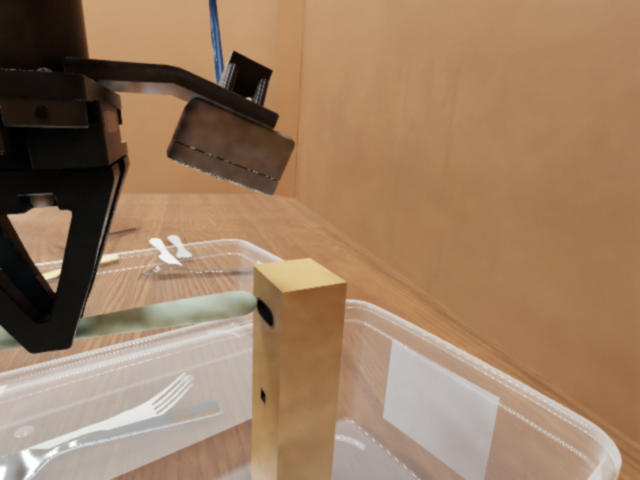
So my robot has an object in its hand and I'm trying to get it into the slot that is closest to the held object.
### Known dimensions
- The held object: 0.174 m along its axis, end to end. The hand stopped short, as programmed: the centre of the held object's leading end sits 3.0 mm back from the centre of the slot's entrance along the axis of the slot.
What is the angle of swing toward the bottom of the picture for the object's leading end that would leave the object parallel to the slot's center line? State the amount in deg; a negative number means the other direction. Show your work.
Leading end at (255, 300)
50 mm back along its center line: (154, 316)
If it were straight, that would be at (154, 316)
The difference has a component of 0.4 px toward the top of the picture
At about 2.16 px/mm, that's 0.4 / 2.16 = 0.2 mm
Its tail end leans asin(0.2 / 50) = 0° that way
Answer: 0
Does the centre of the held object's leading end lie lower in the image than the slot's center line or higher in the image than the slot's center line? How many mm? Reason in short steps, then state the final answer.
Leading end at (255, 300), slot at (264, 312)
Gap along the axis ≈ 3.0 mm
Pushed straight in, it lands at (261, 299)
Its miss has a component of 13.3 px toward the top of the picture
Scale that way ≈ 1.91 px/mm
Offset = 13.3 / 1.91 = 7.0 mm
Answer: Higher, 7.0 mm
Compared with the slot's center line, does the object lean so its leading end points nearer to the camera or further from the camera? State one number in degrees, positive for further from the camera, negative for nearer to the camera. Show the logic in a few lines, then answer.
If it were straight, the object would be seen about 72° from end-on
It's seen about 71° from end-on
Its tail end leans 72 - 71 = 1° nearer to the camera, so its leading end points further from the camera
Answer: +1
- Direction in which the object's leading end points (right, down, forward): [0.87, -0.08, 0.49]
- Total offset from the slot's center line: 7.5 mm
